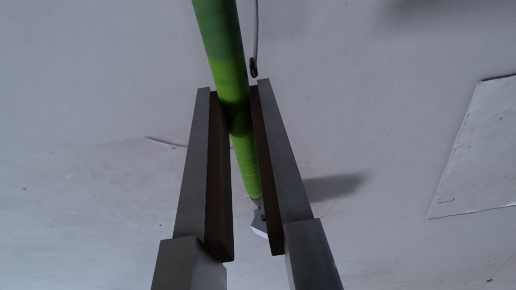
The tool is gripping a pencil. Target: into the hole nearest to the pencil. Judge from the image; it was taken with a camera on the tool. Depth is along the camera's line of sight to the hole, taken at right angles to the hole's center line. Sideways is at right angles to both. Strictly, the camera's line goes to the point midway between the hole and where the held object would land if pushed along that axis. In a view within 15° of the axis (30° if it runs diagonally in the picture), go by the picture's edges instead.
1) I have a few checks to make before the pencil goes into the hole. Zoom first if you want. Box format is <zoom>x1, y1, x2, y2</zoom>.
<zoom>220, 160, 320, 260</zoom>
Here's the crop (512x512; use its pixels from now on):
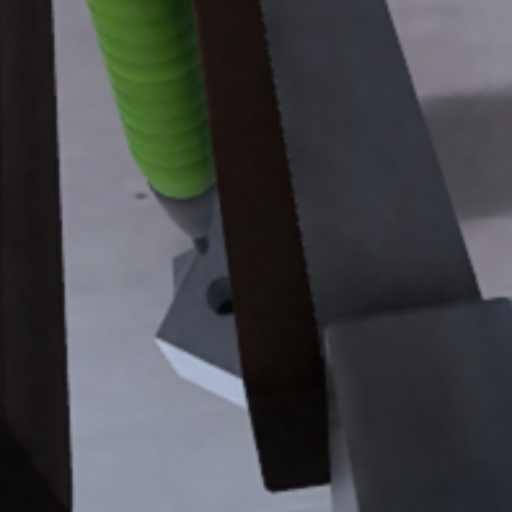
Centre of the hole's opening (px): (224, 295)
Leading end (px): (203, 254)
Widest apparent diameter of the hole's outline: 39 px
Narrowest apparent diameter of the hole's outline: 37 px
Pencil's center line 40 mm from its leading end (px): (165, 70)
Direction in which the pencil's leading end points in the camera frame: [0.09, 0.62, 0.78]
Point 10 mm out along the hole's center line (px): (214, 273)
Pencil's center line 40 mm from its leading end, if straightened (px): (141, 113)
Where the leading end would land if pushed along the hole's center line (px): (229, 313)

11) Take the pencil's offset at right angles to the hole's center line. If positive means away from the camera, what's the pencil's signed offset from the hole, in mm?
-2 mm

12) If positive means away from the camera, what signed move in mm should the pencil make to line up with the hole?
+2 mm

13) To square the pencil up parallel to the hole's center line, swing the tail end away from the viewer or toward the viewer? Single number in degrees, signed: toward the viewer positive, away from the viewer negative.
4

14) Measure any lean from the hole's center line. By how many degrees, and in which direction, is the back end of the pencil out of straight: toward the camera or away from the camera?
4°, away from the camera

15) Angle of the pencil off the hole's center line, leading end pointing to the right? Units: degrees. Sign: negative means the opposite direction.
-5
